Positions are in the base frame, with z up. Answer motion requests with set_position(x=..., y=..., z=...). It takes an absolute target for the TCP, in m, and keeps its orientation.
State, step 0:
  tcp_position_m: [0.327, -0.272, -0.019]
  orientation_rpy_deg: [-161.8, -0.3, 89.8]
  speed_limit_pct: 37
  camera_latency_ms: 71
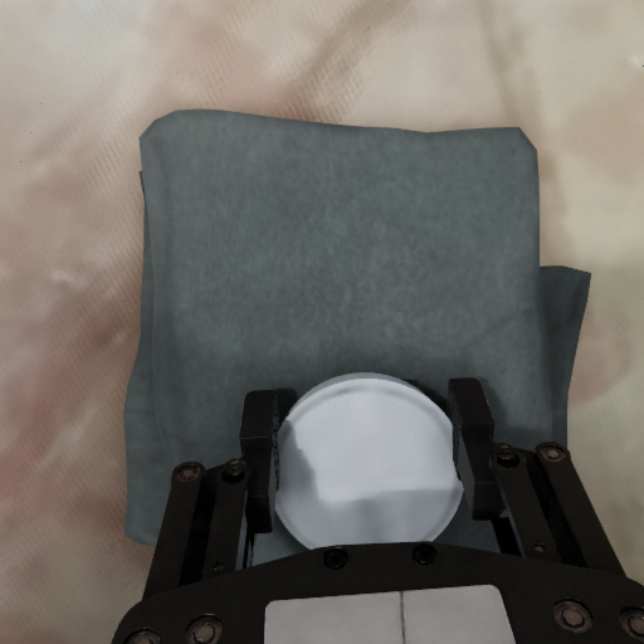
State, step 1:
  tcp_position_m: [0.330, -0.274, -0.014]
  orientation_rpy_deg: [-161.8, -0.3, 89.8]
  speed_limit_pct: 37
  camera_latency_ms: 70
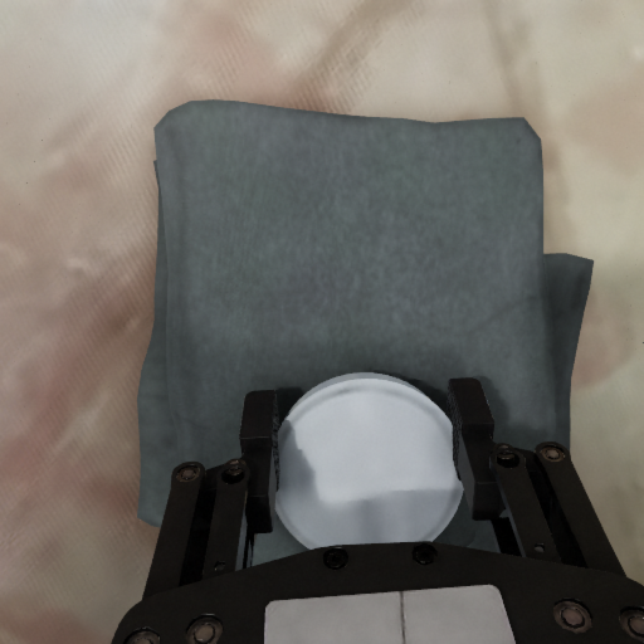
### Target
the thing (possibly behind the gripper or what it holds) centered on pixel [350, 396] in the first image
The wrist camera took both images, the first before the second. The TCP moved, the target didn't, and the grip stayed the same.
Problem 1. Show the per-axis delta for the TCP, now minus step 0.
[0.003, -0.002, 0.005]
